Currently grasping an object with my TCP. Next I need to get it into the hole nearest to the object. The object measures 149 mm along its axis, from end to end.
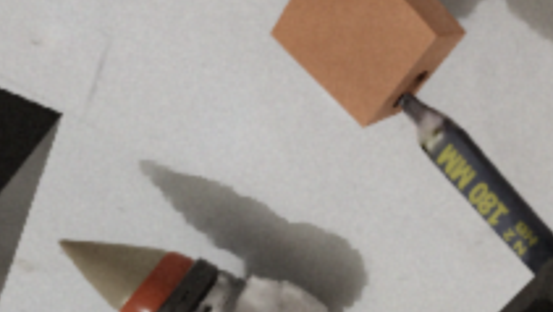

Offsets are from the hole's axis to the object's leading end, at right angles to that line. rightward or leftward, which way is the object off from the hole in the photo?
leftward
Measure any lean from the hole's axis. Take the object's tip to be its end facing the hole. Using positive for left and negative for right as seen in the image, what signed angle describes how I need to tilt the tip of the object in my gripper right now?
2°
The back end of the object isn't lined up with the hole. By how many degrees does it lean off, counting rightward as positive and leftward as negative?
-2°
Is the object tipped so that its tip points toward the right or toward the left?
Its tip points toward the right.
